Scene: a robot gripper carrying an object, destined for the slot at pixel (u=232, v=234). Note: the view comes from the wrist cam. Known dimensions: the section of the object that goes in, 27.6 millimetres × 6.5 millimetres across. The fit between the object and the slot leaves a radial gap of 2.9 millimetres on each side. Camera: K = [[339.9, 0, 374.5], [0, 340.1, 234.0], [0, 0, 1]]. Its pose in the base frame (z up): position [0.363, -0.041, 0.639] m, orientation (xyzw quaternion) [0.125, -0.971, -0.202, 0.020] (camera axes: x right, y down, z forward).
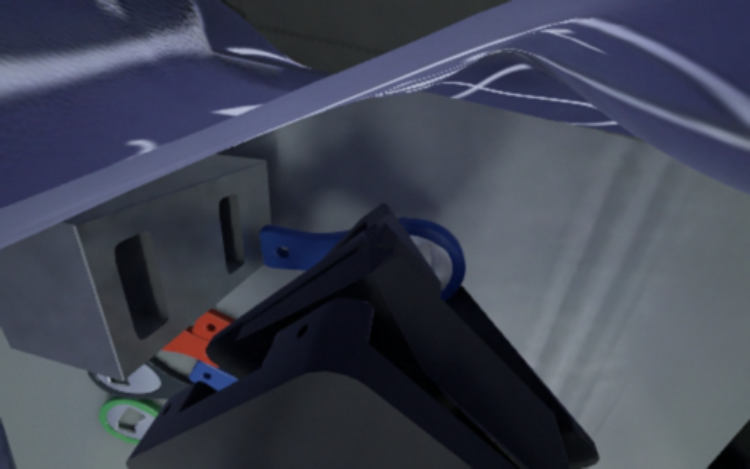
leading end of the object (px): (261, 245)
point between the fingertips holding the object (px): (415, 254)
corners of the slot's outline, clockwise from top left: (217, 200), (237, 192), (245, 263), (227, 276)
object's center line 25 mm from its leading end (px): (312, 252)
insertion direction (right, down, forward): [-0.97, -0.15, 0.21]
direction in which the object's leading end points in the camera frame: [-0.99, -0.14, 0.09]
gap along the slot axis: 1.7 mm
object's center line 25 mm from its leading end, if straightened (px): (310, 254)
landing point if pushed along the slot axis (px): (258, 245)
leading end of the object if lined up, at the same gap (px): (236, 235)
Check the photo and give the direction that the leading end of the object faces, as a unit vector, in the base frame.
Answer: [0.98, 0.16, -0.12]
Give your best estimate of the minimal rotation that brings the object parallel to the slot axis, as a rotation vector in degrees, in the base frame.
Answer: [-1, 7, 2]
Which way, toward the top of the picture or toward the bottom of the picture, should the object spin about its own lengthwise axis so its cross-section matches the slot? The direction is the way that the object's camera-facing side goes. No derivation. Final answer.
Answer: up
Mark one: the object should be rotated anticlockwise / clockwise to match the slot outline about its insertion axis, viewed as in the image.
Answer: clockwise
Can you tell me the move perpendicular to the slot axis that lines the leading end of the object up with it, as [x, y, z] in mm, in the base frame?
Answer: [6.7, -11.4, 17.1]
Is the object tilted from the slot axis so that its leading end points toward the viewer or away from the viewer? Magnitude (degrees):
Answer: toward, 7°
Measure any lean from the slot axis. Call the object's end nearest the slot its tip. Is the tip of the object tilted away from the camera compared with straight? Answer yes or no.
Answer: no
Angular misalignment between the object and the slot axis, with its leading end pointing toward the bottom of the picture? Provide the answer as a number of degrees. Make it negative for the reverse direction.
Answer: 2
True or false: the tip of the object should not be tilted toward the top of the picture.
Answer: False
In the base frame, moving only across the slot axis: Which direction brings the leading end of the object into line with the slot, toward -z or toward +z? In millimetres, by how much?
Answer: +z, 17.1 mm
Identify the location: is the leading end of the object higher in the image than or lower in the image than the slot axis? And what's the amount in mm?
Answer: lower, 2.5 mm
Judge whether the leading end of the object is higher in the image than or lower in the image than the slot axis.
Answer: lower
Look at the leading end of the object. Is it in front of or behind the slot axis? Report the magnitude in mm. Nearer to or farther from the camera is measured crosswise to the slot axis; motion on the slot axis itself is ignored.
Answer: behind, 21.5 mm
